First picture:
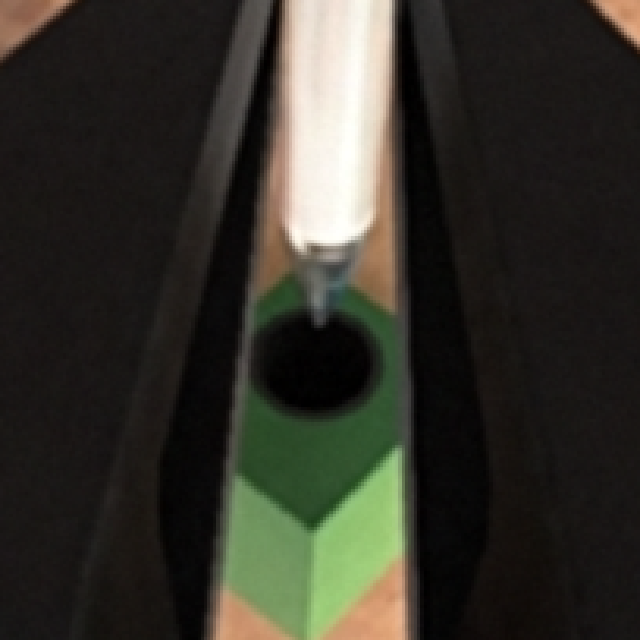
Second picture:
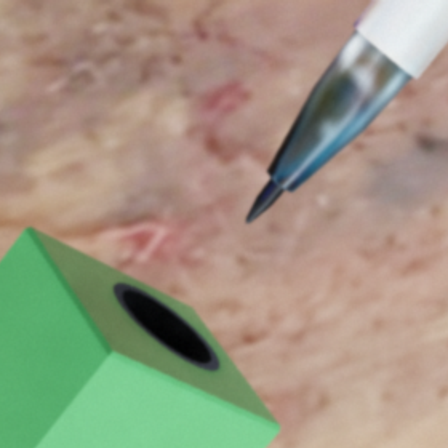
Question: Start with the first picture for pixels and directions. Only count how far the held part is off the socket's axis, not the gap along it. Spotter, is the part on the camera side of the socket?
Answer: Yes
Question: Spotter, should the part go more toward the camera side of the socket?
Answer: No
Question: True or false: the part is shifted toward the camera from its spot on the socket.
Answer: True
